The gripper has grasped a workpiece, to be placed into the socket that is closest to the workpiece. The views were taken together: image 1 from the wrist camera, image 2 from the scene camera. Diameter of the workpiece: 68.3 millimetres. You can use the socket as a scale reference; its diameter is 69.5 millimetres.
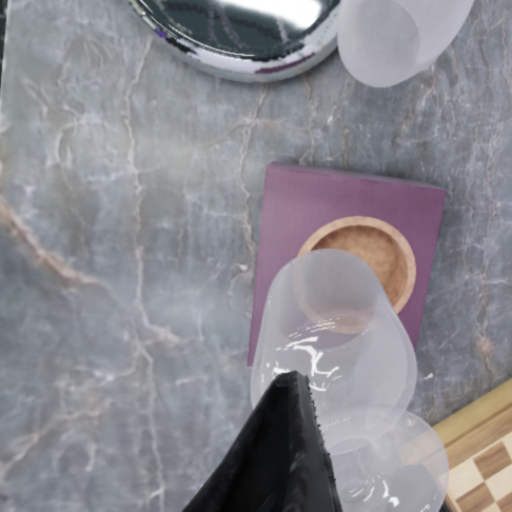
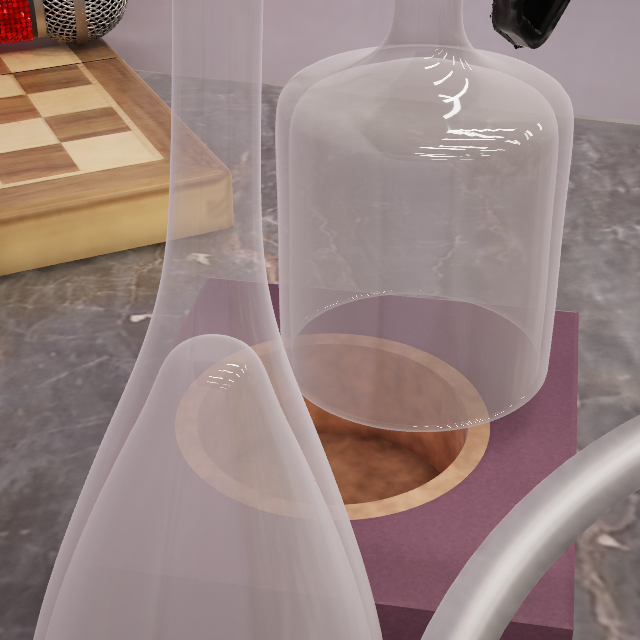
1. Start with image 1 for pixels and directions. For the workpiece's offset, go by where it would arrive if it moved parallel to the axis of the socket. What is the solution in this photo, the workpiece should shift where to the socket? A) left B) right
B

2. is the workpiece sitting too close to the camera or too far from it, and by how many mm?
too far from the camera, 3.8 mm

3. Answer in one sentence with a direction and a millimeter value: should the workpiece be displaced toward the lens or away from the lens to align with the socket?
It should be displaced 3.8 mm toward the lens.
